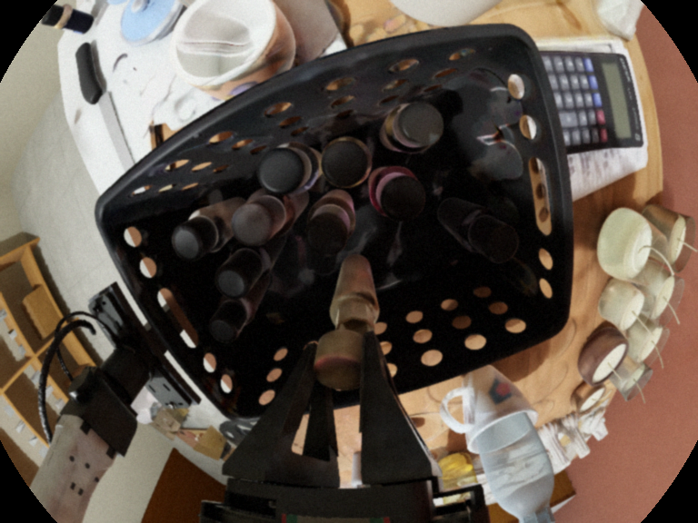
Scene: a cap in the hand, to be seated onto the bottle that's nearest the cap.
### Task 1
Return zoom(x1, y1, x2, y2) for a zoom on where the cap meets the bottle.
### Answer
zoom(270, 300, 390, 420)
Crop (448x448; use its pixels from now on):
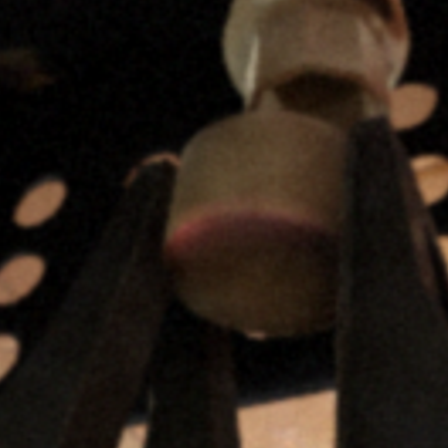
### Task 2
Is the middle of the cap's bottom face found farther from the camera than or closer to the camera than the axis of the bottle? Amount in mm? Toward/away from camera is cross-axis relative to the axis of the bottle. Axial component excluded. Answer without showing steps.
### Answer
farther, 0.1 mm
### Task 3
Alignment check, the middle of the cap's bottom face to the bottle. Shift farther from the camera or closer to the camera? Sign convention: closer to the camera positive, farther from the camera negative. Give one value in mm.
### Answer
+0.1
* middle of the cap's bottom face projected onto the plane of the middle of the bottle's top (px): (279, 123)
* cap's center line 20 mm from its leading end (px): (263, 284)
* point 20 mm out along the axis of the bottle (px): (317, 212)
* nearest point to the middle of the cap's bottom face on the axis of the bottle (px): (317, 177)
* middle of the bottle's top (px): (316, 123)
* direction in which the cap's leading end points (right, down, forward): [0.07, -0.44, 0.90]
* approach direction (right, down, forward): [0.01, -0.38, 0.92]
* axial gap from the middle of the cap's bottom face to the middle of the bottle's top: 12.6 mm
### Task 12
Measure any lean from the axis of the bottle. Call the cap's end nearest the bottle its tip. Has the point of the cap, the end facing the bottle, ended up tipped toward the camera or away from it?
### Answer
Toward the camera
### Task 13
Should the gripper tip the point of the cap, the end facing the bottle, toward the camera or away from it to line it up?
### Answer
Away from it
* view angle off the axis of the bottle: 38 degrees
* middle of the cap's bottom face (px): (277, 177)
